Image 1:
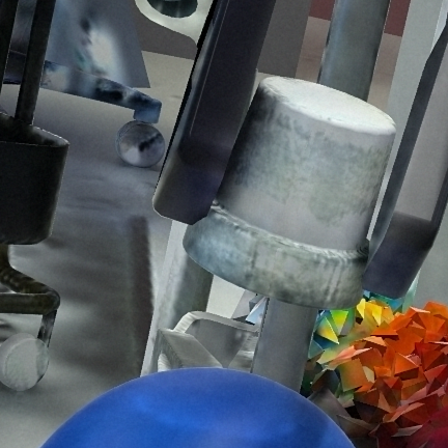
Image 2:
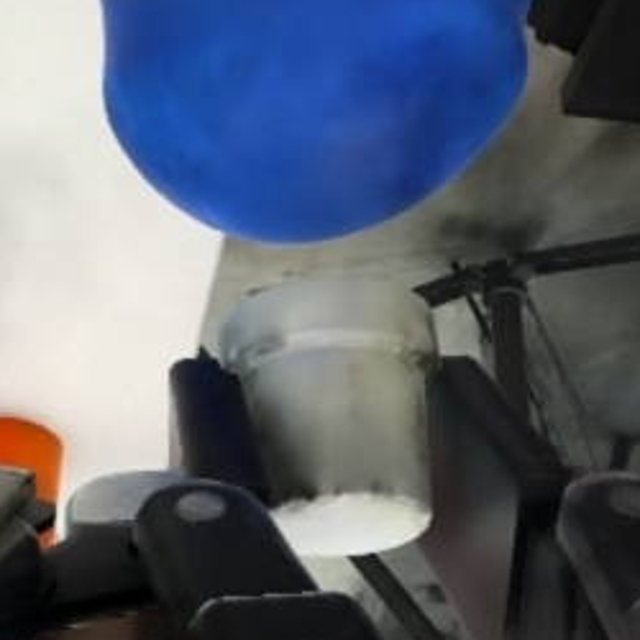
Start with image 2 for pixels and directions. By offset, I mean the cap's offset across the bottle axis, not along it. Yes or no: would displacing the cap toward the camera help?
Yes

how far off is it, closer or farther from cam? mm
farther, 5 mm

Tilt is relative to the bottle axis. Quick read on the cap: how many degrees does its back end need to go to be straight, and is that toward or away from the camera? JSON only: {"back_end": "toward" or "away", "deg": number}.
{"back_end": "toward", "deg": 6}

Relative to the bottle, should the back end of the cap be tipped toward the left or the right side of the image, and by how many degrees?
Toward the left side, 5 degrees

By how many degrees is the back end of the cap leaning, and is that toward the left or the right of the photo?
5°, toward the right.
